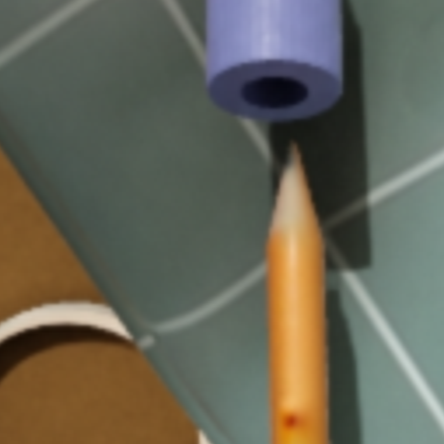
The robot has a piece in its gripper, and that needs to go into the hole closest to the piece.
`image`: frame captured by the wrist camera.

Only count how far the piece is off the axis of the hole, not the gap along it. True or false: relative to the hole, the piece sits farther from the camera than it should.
True
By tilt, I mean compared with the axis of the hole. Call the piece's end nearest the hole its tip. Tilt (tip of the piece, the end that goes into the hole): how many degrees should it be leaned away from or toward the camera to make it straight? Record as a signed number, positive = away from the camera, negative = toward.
3.6°
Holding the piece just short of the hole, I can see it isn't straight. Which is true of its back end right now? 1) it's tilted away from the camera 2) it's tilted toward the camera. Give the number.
1
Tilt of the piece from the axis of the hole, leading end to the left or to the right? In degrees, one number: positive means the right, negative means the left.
-0.9
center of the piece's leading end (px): (292, 141)
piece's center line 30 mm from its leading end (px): (297, 362)
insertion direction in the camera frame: [-0.01, -0.99, 0.15]
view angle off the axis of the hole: 64.0°
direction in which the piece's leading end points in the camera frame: [-0.02, -1.00, 0.08]
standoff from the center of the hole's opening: 4.0 mm
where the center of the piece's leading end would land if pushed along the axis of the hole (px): (292, 112)
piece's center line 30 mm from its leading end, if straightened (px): (294, 361)
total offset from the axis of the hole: 6.4 mm
